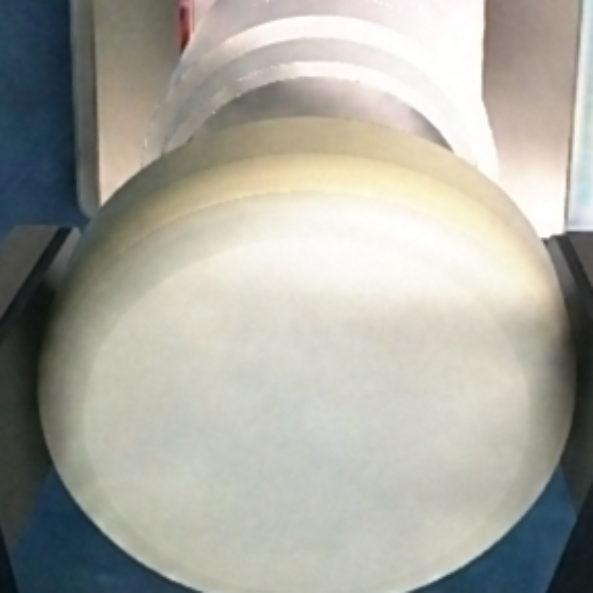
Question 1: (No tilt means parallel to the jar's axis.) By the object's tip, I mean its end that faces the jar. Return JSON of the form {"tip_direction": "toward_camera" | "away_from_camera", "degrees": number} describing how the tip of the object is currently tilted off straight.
{"tip_direction": "toward_camera", "degrees": 6}
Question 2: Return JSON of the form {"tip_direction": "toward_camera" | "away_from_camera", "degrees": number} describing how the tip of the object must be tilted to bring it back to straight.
{"tip_direction": "away_from_camera", "degrees": 6}
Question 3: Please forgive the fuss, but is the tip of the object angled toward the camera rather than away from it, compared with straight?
Yes
